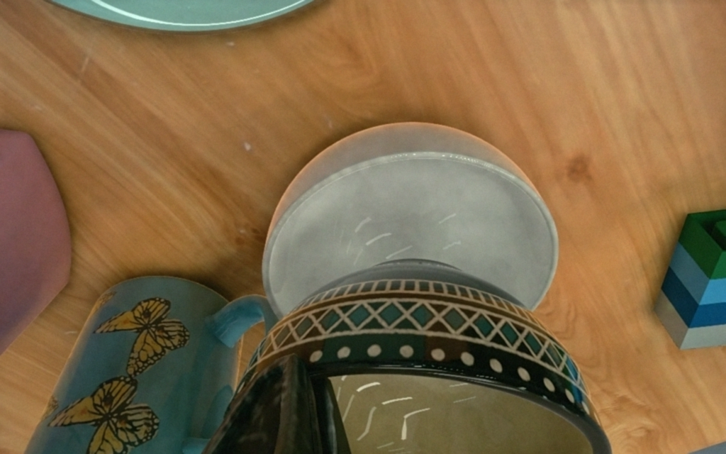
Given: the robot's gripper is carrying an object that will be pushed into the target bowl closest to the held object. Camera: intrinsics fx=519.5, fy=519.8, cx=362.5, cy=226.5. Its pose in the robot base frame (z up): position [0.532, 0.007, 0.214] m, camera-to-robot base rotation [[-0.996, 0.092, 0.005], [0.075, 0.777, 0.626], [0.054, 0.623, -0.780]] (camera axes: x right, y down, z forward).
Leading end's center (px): (415, 304)
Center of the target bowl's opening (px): (411, 280)
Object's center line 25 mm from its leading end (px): (413, 362)
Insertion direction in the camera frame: [-0.05, -0.62, 0.78]
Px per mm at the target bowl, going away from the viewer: 1.8
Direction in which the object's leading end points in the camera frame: [0.11, -0.70, 0.70]
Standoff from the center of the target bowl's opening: 13.5 mm
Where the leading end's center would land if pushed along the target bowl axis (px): (411, 279)

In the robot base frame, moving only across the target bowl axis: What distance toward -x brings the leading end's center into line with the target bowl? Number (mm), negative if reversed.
-0.1

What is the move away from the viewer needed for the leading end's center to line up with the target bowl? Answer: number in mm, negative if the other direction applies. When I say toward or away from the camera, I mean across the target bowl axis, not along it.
+0.4

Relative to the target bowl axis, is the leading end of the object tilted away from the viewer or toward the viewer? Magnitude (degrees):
5° toward

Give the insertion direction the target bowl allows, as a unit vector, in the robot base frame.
[0.00, 0.00, -1.00]

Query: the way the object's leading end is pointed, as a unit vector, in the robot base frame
[-0.17, -0.10, -0.98]

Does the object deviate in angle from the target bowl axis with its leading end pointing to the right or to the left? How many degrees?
10° right

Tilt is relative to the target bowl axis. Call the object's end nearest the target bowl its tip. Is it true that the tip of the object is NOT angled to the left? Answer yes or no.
yes

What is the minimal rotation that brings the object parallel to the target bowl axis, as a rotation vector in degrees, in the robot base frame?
[6, -10, 0]
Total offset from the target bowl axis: 0.5 mm
